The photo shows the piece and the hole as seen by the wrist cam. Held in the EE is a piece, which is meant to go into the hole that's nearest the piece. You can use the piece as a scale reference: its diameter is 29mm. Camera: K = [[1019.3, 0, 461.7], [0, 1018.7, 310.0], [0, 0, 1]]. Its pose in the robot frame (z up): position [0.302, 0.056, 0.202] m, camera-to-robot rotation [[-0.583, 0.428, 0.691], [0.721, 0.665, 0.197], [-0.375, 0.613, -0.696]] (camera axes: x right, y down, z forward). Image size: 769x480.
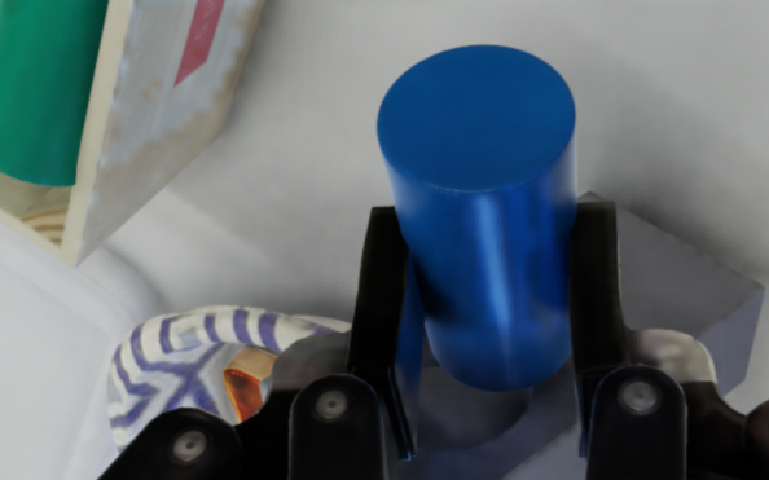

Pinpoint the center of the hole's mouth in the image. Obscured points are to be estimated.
(444, 383)
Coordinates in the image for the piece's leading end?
(502, 327)
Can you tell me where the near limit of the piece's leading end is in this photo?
(507, 393)
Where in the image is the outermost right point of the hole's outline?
(533, 381)
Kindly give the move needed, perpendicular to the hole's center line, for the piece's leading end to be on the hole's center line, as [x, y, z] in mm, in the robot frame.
[4.6, -5.4, 12.6]
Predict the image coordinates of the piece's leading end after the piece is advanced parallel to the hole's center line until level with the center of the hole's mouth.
(502, 349)
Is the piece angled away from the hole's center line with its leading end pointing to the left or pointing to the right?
Right
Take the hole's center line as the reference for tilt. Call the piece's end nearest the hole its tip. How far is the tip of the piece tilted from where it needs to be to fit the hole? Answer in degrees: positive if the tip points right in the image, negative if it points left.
+5°
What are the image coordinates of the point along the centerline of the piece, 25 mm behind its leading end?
(493, 252)
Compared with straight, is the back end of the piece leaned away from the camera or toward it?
Toward the camera
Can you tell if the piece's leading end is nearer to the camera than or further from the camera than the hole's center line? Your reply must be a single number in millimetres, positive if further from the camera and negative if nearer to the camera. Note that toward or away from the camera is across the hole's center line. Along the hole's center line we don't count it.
+9.0
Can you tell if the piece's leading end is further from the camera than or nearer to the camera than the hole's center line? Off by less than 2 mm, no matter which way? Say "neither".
Further
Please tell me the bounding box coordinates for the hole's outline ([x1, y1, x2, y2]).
[356, 324, 533, 449]
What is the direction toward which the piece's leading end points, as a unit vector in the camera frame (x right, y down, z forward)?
[0.10, 0.53, 0.84]
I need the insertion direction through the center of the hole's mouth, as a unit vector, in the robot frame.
[0.76, 0.65, 0.00]
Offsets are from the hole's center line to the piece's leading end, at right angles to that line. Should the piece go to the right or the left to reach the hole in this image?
The left
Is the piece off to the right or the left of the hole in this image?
The right
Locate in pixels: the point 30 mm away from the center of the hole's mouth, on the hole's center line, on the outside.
(439, 259)
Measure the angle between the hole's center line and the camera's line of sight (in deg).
45
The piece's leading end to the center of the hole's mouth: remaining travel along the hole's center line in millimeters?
5.9 mm
